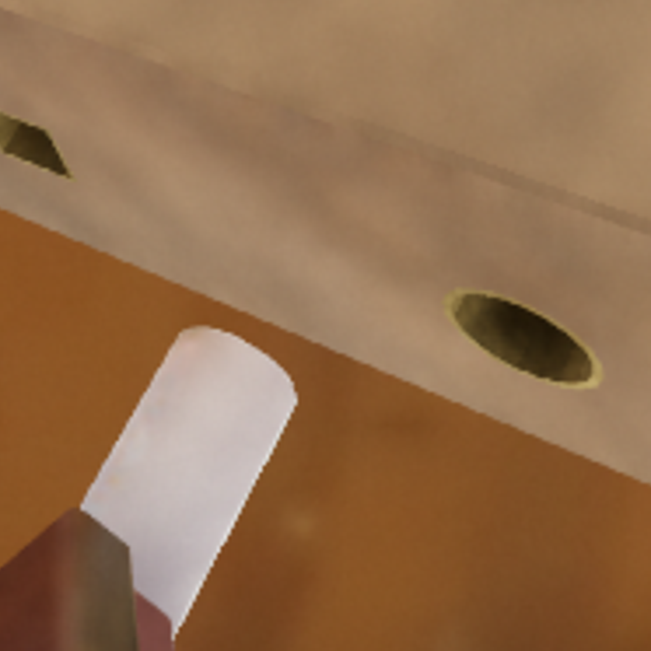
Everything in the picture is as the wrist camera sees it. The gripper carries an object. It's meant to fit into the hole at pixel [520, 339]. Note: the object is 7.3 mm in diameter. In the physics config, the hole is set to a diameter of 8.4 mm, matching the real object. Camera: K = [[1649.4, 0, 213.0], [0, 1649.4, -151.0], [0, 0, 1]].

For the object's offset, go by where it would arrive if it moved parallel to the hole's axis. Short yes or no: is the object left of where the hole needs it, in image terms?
Yes
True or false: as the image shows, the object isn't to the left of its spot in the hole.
False
